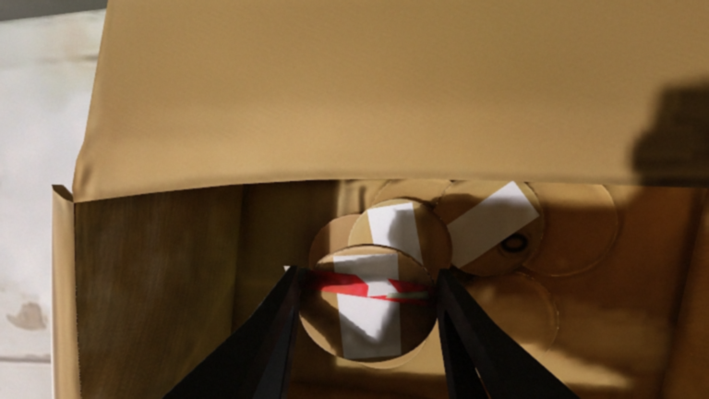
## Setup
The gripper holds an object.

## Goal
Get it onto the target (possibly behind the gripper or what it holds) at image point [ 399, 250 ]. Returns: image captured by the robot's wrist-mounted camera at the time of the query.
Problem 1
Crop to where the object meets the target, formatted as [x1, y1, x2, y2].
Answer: [280, 90, 580, 390]
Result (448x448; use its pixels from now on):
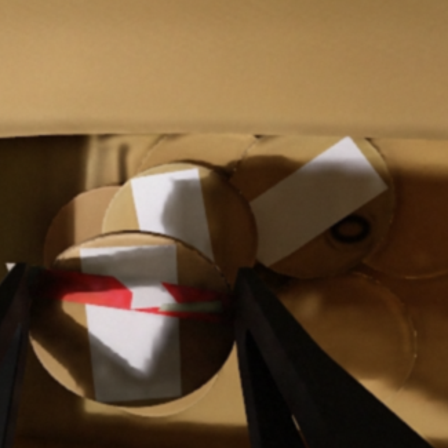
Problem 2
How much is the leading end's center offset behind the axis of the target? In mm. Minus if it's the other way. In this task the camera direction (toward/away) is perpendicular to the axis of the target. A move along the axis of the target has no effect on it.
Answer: 11.3
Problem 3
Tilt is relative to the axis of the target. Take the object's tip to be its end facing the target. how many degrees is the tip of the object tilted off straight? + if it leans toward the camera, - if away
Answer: +12.8°
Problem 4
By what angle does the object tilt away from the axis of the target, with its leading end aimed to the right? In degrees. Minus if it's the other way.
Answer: -6.4
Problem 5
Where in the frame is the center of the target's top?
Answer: (178,240)
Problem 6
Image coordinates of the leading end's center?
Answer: (132,322)
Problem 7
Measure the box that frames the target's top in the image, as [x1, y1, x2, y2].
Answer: [100, 162, 259, 314]
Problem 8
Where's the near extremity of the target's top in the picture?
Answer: (185,162)
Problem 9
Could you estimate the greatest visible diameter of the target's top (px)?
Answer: 158 px
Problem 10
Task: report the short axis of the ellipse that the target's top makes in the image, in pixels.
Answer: 151 px
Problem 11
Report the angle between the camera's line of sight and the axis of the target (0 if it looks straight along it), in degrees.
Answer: 15.4°
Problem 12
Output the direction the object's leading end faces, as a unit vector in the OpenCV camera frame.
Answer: [0.03, -0.34, 0.94]
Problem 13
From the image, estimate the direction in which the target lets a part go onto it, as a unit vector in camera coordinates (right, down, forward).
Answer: [0.13, -0.11, 0.99]
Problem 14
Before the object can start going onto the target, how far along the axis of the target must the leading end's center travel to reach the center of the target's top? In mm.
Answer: 46.3 mm
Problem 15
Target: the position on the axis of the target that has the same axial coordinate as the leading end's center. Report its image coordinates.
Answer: (180,287)
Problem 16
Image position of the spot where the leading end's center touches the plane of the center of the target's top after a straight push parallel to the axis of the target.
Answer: (142,267)
